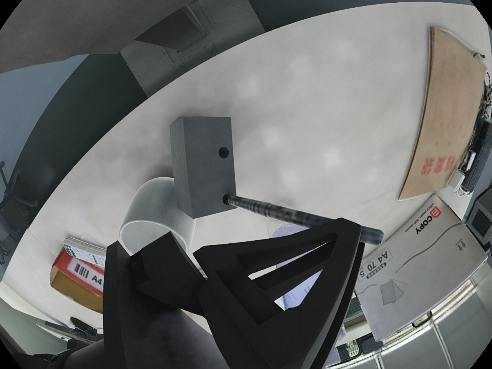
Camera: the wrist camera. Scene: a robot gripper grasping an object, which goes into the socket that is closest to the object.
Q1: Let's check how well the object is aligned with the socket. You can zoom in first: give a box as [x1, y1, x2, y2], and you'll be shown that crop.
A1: [210, 150, 310, 250]
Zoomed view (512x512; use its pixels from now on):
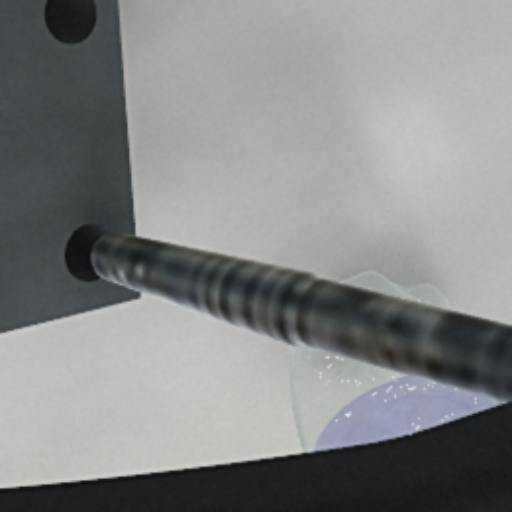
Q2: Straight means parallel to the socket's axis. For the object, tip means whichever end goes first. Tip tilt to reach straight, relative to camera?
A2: 5.1° away from the camera.
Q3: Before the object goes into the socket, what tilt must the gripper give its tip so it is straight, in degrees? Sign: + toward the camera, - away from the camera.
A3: -5.1°
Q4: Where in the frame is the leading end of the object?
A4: x=106, y=254
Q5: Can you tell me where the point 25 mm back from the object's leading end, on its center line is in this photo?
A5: x=200, y=280
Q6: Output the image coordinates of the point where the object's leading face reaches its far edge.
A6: x=124, y=259
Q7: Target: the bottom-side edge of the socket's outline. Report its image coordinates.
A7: x=81, y=281
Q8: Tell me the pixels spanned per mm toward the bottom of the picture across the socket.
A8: 5.6
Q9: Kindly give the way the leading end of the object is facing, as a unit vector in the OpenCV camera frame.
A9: [-0.65, -0.11, 0.75]
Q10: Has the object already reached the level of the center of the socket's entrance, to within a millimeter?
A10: no
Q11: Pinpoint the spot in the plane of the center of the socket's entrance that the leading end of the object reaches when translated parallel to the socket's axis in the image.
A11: x=91, y=249
